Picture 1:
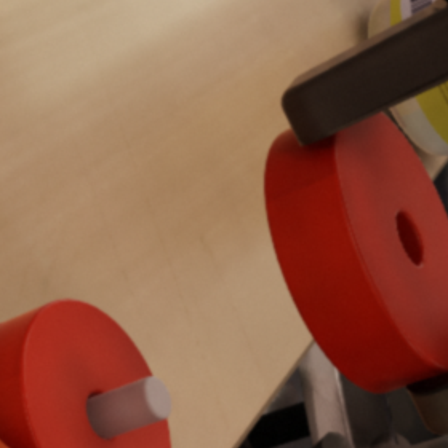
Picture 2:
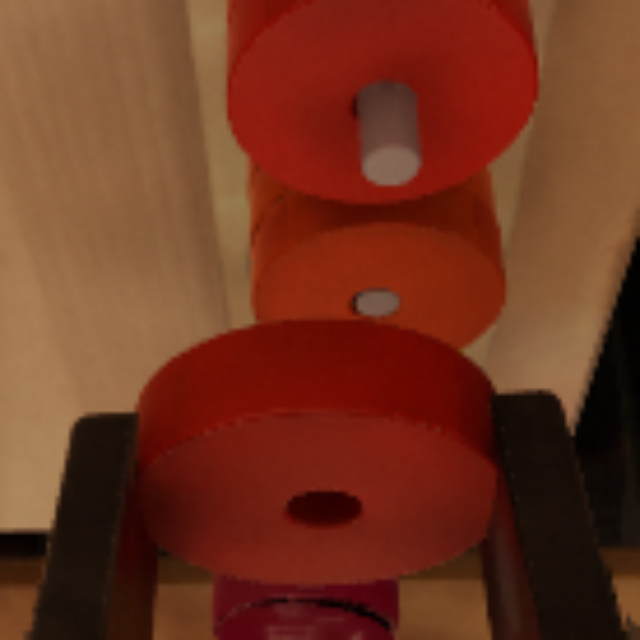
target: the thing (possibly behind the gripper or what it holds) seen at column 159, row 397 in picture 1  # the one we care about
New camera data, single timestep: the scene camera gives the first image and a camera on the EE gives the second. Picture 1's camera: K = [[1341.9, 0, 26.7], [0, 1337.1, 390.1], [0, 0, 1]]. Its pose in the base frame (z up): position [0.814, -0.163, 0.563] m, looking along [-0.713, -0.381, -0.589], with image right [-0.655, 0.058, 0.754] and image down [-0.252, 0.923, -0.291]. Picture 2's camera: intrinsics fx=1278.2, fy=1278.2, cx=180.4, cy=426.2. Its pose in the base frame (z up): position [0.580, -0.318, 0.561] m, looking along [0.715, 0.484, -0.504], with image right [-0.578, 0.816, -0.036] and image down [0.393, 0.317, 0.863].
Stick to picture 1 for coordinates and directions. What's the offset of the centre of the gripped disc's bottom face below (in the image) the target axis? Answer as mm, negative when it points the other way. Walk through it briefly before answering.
Leading end at [336, 261], target at [159, 397]
Gap along the axis ≈ 33.8 mm
Pushed straight on, it lands at [131, 341]
Its miss has a component of 62.2 px toward the top of the picture
Scale that way ≈ 6.78 px/mm
Offset = 62.2 / 6.78 = 9.2 mm
Answer: -9.2

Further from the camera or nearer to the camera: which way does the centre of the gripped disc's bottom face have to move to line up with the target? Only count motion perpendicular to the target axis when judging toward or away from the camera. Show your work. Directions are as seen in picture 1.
Picture 1: leading end at [336, 261], target at [159, 397]
Picture 2: leading end at [314, 421], target at [391, 168]
Let g be the gap along the axis, d the offset away from picture 1's camera, and s the offset downward in picture 1
s ≈ -9.2 mm
In picture 1 it looks 27.9 mm out along the axis: 0.86 g + 0.51 d + 0.01 s = 27.9
In picture 2 it looks 24.6 mm out along the axis: 0.75 g - 0.63 d + 0.21 s = 24.6
Solving: g = 33.7 mm, d = -2.0 mm
Answer: further
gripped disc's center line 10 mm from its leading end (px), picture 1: [406, 234]
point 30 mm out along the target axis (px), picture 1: [340, 333]
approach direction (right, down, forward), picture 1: [-0.75, 0.29, 0.59]
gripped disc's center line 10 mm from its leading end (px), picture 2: [316, 508]
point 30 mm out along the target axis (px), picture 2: [405, 389]
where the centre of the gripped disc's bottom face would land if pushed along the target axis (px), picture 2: [309, 169]
